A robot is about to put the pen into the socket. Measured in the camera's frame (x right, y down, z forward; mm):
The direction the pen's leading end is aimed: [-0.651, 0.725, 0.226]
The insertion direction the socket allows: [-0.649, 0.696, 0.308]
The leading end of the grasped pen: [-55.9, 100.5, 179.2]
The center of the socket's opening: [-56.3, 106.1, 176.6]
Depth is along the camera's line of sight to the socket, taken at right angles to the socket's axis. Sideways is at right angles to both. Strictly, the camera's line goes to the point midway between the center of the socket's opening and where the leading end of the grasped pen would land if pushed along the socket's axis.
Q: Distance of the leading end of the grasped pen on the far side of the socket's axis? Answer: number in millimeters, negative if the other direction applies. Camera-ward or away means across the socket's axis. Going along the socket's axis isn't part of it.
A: 3.0
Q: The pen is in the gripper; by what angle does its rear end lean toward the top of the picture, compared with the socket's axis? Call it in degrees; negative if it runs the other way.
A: 2
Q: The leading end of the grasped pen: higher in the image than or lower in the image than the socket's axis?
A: Higher
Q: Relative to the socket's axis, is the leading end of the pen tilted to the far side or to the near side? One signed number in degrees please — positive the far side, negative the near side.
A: -5
